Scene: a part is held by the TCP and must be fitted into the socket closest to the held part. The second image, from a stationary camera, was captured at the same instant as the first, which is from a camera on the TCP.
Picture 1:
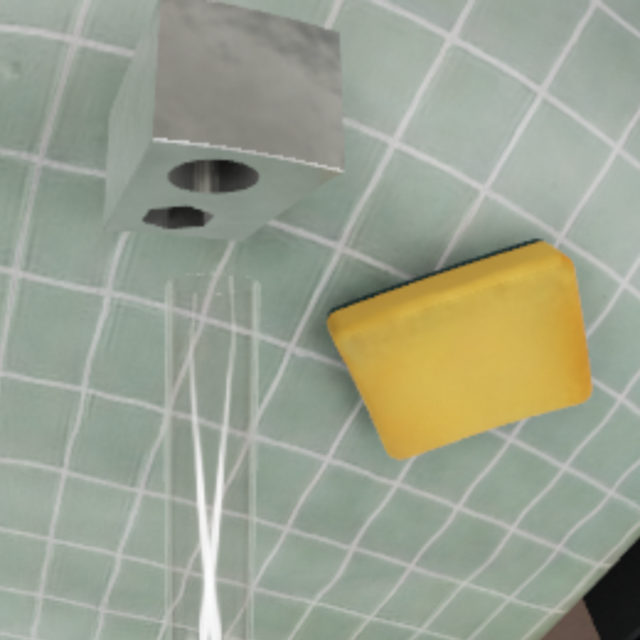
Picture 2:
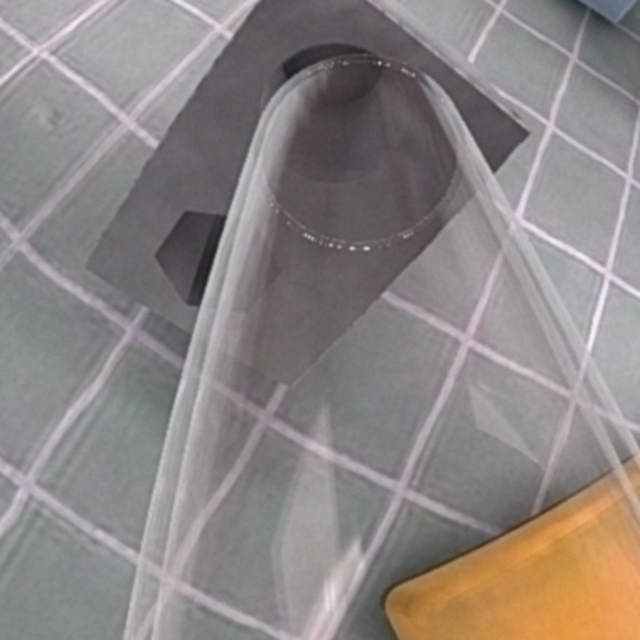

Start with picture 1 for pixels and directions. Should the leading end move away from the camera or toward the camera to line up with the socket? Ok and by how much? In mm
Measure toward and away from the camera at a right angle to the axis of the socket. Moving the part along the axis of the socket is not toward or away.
Away, 6 mm

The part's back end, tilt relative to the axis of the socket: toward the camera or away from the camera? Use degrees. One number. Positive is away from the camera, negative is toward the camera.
1

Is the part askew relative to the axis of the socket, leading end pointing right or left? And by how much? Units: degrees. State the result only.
0 degrees

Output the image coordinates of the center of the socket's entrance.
(213,177)

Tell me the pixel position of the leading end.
(213,283)

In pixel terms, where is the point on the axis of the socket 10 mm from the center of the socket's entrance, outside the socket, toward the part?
(212,215)

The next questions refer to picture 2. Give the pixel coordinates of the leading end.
(360,157)

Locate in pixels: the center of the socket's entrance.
(333,115)

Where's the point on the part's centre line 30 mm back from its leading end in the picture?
(385,396)

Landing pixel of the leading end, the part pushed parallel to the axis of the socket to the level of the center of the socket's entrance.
(351,76)

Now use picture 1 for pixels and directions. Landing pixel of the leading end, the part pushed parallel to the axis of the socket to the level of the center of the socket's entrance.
(215,167)
